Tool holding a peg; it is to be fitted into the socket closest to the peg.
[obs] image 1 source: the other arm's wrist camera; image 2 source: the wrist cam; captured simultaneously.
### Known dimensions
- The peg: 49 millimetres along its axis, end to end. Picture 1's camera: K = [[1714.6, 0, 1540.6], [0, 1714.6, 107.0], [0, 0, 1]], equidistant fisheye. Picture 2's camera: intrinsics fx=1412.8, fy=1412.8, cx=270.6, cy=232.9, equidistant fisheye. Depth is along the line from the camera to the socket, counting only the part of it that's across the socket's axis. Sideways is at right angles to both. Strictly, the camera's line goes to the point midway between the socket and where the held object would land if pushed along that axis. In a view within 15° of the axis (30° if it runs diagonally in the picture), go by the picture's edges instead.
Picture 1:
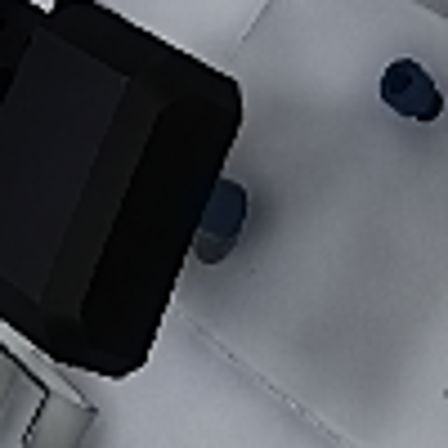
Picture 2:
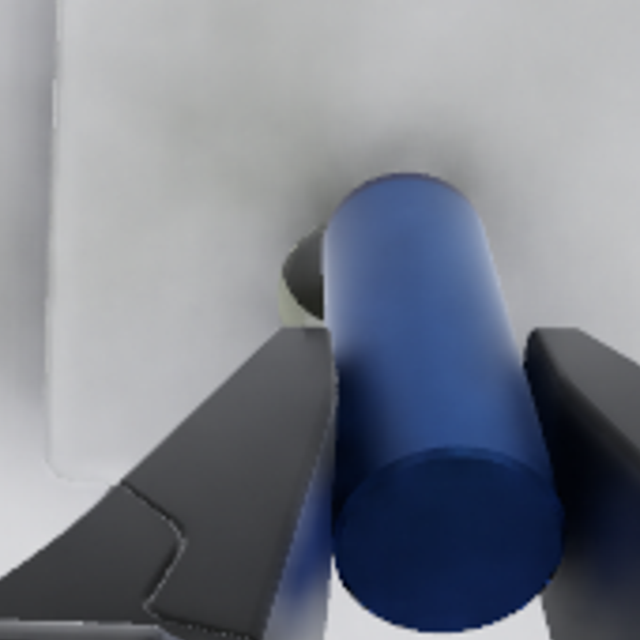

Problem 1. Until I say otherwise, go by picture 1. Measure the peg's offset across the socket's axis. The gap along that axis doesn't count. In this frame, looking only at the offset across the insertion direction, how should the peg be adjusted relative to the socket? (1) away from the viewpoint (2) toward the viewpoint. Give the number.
1
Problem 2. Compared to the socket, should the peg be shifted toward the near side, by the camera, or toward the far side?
Toward the far side, 3.7 mm.
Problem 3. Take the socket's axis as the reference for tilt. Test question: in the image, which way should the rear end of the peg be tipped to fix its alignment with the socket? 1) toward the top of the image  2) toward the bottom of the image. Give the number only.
1
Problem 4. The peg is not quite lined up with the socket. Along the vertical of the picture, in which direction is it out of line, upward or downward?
Upward
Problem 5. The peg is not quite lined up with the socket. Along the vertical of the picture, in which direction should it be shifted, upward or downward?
Downward
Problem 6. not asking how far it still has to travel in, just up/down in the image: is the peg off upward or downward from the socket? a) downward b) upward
b
